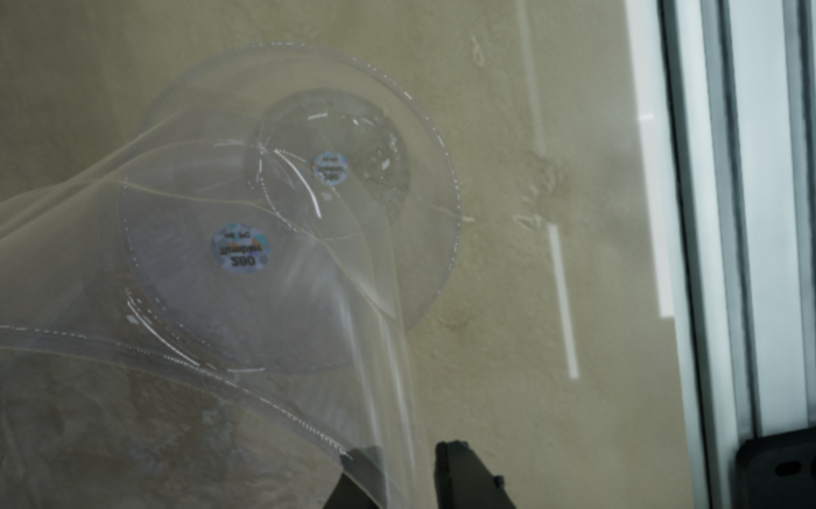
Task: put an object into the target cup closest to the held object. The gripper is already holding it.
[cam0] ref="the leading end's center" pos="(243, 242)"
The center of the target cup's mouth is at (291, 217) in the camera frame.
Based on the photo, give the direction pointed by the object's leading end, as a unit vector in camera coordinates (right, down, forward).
[-0.04, -0.46, 0.89]
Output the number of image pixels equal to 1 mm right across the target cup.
4.2
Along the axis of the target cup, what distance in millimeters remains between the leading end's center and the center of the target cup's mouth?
16.0 mm
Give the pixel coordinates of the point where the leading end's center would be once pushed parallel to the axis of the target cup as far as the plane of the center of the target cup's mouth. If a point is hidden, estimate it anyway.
(258, 226)
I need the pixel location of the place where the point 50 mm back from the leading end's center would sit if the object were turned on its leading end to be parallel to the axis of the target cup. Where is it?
(166, 322)
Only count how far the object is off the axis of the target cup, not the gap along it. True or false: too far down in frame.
True
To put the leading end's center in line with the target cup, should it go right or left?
right
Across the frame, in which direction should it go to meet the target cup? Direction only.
right
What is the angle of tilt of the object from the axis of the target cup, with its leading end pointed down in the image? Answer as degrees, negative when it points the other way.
-15
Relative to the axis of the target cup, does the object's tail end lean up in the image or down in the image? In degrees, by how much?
down, 15°
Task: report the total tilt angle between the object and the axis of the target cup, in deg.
15°
